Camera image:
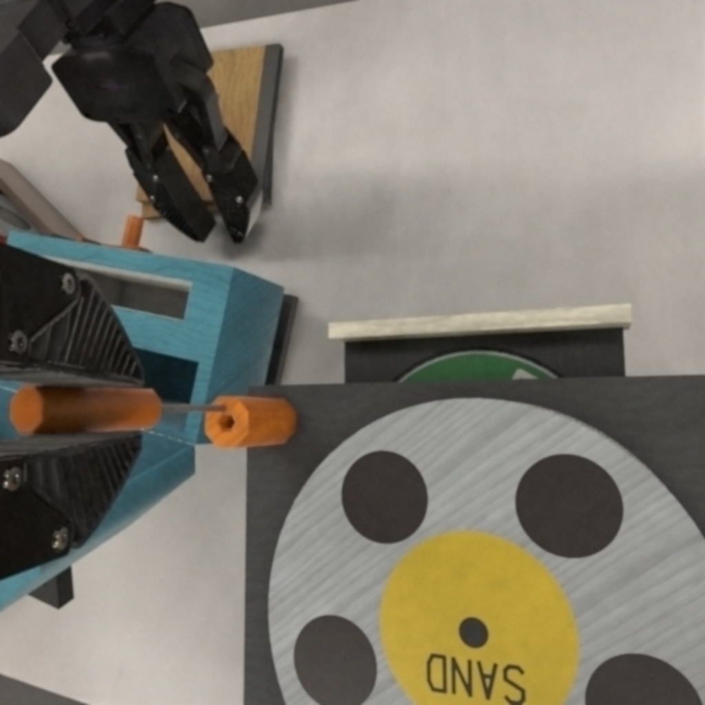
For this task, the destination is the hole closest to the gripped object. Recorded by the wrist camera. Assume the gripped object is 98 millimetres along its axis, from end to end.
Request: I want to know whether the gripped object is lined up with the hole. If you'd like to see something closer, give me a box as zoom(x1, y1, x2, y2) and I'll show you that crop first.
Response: zoom(170, 360, 270, 460)
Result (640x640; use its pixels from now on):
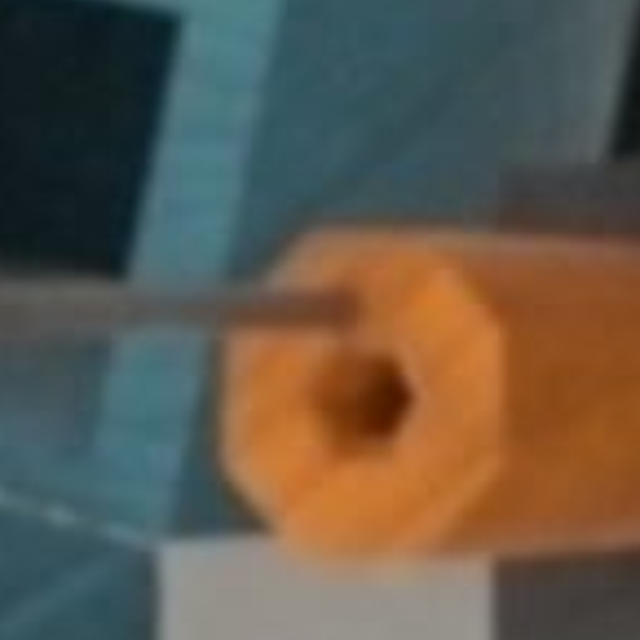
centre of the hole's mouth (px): (361, 397)
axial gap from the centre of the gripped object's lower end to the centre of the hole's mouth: 1.3 mm
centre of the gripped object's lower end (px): (353, 308)
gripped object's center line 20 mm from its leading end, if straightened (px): (173, 305)
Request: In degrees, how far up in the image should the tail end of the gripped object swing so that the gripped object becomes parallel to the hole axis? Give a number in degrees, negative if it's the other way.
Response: 1
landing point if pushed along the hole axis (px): (364, 308)
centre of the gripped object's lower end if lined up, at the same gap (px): (350, 398)
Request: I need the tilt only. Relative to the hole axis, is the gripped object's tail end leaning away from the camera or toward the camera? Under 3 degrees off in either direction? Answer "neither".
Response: neither
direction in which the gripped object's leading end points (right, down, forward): [0.40, 0.08, 0.92]
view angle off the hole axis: 33 degrees
